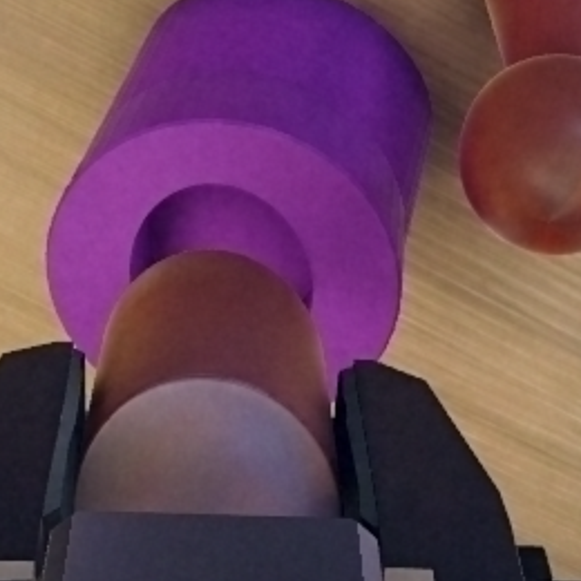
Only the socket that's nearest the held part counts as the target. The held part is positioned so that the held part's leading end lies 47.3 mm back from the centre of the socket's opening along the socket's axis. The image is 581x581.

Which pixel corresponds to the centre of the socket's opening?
(221, 284)
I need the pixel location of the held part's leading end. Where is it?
(213, 374)
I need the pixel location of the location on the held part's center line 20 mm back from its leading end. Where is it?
(211, 442)
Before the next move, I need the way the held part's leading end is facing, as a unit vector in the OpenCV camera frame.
[-0.03, -0.40, 0.92]
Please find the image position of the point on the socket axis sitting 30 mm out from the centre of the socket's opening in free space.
(195, 376)
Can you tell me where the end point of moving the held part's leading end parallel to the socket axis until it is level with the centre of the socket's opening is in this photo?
(253, 226)
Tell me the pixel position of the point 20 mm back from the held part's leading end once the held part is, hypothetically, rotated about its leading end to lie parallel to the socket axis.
(192, 456)
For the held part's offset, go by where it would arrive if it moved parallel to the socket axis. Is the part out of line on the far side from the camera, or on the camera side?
On the camera side, 14 mm.
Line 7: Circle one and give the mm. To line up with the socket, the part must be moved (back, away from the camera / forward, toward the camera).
Back, away from the camera, 14 mm
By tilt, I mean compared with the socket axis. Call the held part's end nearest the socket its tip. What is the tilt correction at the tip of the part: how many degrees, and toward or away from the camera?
9° toward the camera
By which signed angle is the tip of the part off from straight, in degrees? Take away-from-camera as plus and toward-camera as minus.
+9°
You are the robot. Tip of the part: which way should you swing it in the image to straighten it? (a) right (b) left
a
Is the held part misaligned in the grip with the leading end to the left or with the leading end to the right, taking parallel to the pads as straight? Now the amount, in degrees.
0 degrees
